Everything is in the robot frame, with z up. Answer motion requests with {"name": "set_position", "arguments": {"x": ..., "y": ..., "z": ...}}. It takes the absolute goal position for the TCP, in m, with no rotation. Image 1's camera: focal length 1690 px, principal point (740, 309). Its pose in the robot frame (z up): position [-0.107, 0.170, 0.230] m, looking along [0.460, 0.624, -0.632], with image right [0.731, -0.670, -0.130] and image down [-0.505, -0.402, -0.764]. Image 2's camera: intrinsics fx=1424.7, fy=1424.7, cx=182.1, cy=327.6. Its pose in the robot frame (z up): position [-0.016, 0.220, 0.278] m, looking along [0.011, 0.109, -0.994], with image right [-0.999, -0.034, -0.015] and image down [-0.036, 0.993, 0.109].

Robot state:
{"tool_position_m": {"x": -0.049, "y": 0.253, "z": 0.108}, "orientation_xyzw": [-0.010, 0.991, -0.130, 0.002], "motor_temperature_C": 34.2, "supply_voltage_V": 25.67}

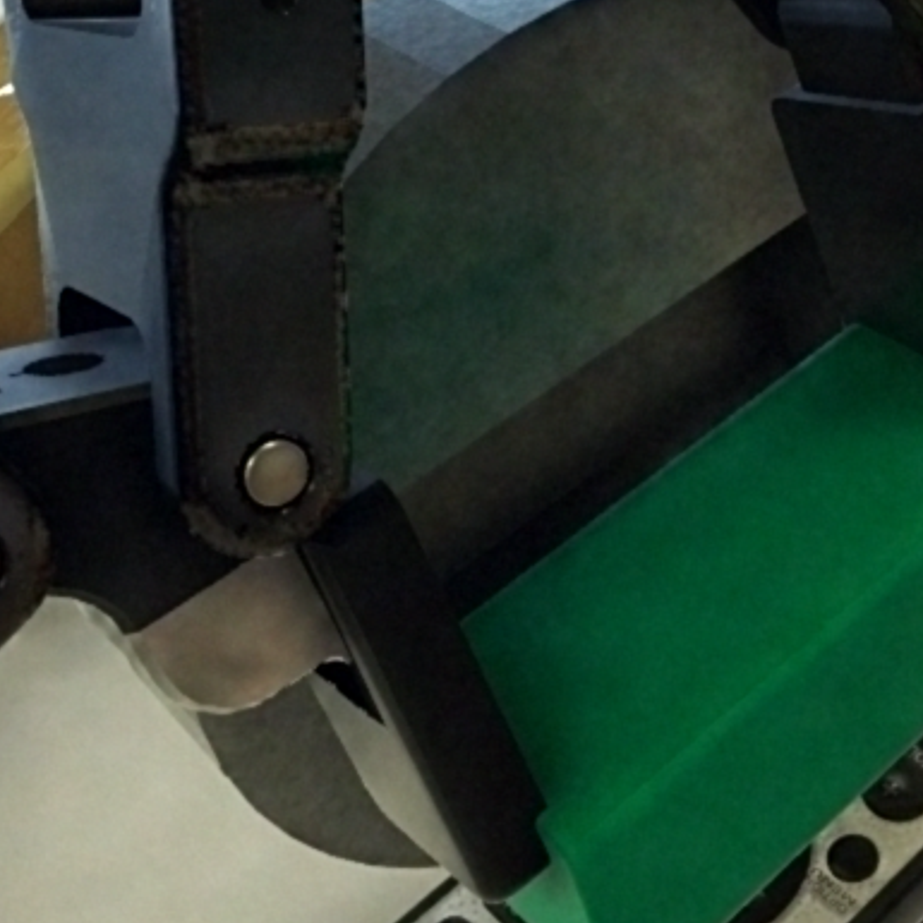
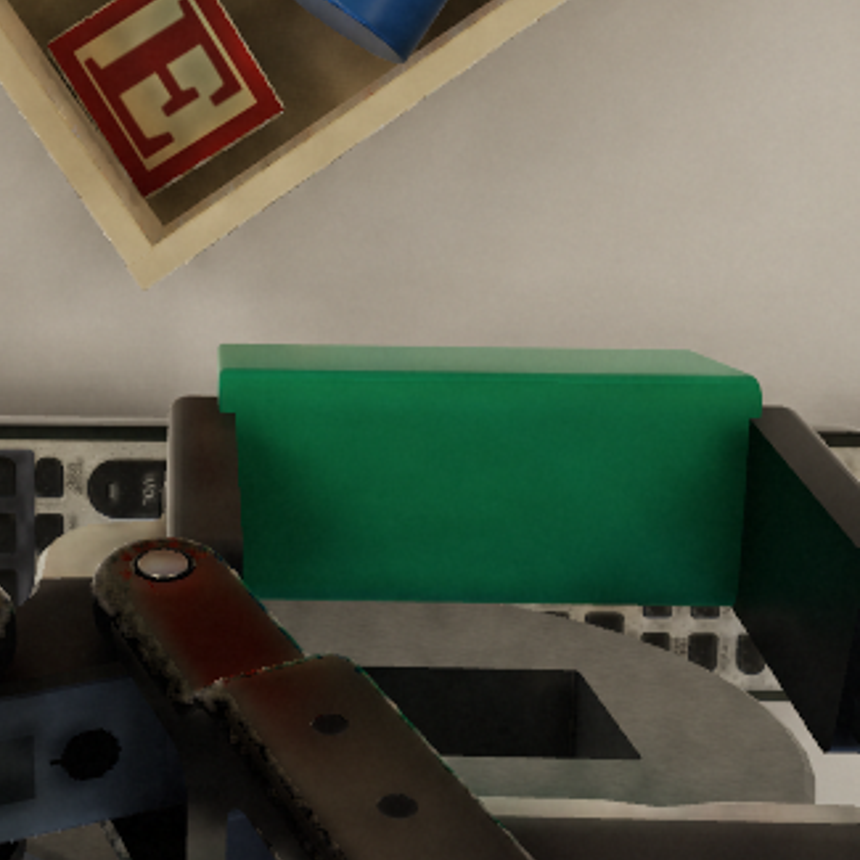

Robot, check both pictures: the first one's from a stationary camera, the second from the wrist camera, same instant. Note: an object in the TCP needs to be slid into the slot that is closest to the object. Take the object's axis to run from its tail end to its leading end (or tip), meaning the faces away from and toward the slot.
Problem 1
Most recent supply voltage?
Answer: 25.67 V
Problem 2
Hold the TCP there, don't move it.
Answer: {"name": "set_position", "arguments": {"x": -0.049, "y": 0.253, "z": 0.108}}
